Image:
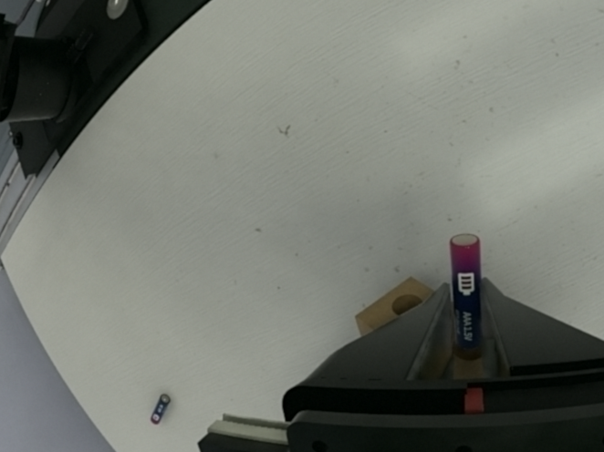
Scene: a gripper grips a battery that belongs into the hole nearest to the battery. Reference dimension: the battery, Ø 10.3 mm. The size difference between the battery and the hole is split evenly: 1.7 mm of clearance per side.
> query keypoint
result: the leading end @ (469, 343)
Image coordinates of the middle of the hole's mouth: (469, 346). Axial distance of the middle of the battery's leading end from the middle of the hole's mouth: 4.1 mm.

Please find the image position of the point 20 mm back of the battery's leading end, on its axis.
(467, 301)
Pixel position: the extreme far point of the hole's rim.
(469, 333)
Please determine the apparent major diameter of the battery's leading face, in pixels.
26 px
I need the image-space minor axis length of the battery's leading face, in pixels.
17 px
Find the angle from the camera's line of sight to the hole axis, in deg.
38°
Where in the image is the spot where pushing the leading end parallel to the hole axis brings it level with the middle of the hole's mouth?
(469, 350)
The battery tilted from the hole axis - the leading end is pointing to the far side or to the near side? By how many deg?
Near side, 10°
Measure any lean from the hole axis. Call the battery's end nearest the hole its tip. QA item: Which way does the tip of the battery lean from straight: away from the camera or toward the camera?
The tip leans 10° toward the camera.
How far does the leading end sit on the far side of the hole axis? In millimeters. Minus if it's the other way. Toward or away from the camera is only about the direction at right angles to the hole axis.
-2
